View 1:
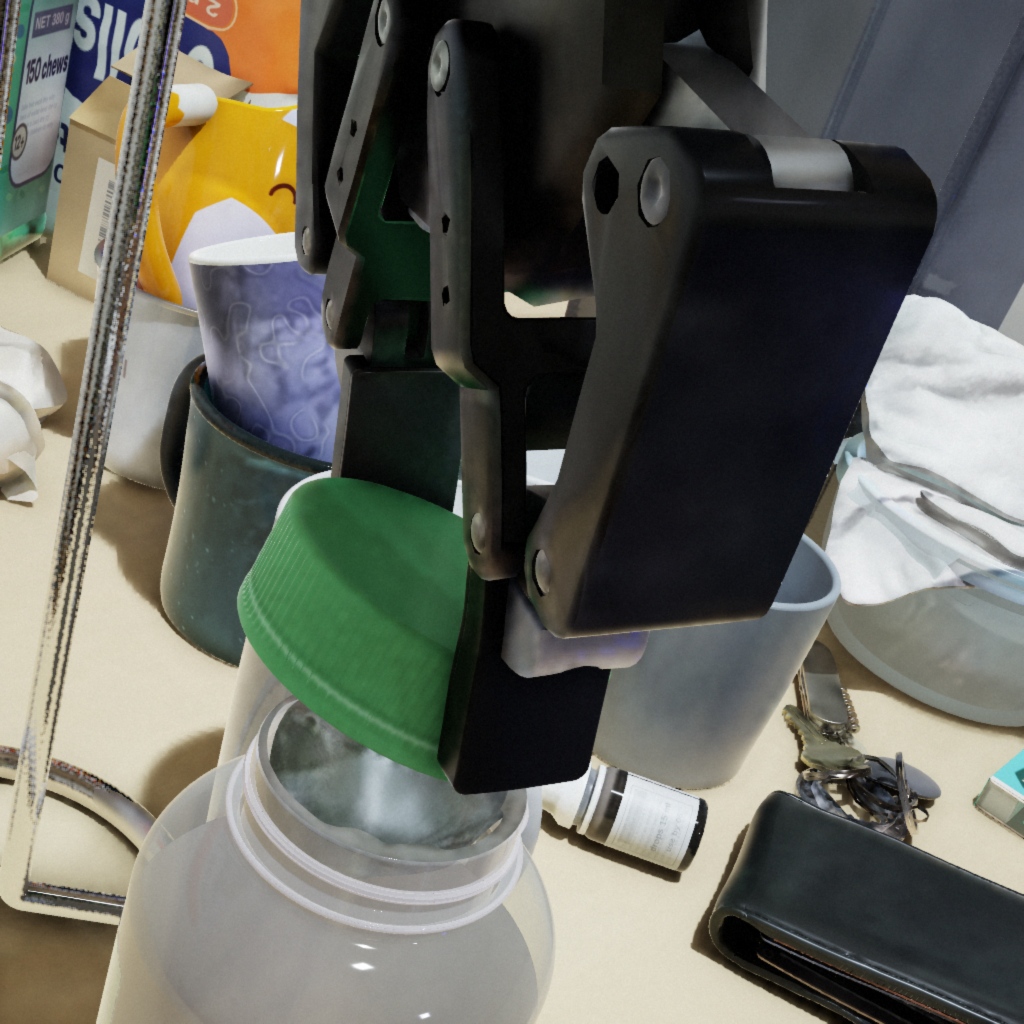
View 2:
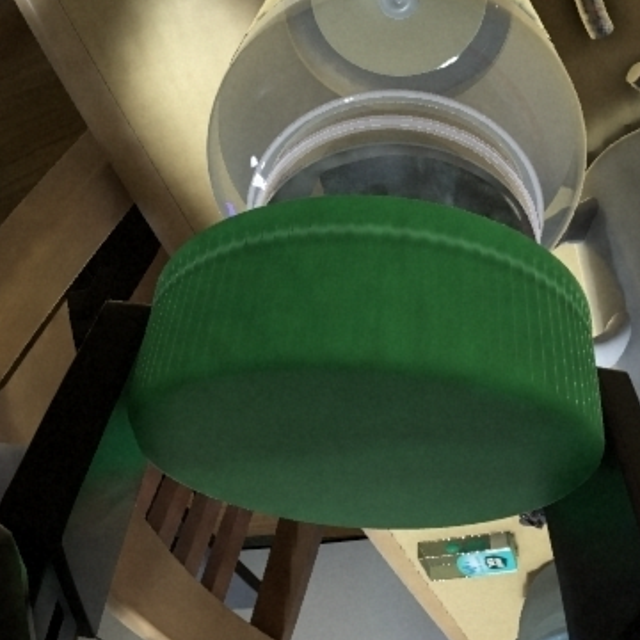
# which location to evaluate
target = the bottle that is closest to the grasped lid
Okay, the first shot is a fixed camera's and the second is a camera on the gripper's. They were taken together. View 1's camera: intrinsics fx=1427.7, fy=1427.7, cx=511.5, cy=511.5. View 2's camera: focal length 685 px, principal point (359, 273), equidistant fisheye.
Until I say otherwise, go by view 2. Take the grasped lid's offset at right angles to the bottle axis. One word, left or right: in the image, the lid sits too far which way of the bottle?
left
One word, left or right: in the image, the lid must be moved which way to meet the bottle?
right
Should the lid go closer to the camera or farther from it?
Farther
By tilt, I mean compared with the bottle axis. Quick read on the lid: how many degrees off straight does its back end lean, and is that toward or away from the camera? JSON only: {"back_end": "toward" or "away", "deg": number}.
{"back_end": "away", "deg": 14}
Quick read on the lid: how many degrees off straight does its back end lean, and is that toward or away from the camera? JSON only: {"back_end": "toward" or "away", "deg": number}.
{"back_end": "away", "deg": 14}
